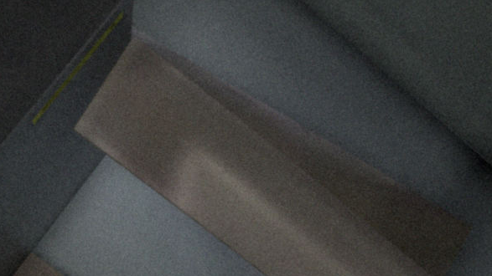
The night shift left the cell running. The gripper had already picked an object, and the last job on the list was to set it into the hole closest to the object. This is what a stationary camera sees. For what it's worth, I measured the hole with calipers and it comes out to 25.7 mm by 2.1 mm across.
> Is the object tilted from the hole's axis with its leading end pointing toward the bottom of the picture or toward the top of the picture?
up
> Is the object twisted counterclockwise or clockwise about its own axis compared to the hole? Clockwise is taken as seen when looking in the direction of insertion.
clockwise
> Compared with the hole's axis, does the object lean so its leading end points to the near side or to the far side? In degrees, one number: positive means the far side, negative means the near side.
-19
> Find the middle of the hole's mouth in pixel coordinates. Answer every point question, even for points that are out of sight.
(79, 66)
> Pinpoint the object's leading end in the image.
(101, 79)
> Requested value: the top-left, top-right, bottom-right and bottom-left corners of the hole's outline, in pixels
(114, 20), (114, 25), (42, 113), (41, 109)
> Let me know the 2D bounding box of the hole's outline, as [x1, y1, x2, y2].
[41, 20, 114, 113]
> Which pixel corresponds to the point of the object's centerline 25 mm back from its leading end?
(196, 151)
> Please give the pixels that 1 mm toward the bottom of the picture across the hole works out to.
4.7
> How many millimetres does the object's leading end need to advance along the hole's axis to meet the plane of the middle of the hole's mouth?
5.6 mm
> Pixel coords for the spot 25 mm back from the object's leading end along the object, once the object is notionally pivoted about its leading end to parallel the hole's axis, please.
(204, 146)
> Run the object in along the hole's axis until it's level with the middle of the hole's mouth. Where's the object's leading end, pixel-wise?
(80, 65)
